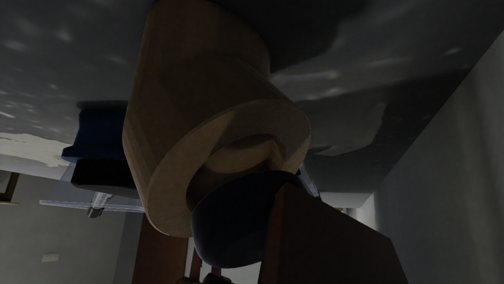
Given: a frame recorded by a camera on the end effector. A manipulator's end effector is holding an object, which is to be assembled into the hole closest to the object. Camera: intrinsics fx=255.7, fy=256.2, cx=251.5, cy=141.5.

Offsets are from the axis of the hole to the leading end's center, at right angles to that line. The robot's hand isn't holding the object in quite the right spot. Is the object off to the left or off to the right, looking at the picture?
It's off to the left.
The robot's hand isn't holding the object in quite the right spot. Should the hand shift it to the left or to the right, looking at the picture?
It should shift it to the right.
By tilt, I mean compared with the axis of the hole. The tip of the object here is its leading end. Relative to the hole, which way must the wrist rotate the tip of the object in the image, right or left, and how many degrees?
Left, 12 degrees
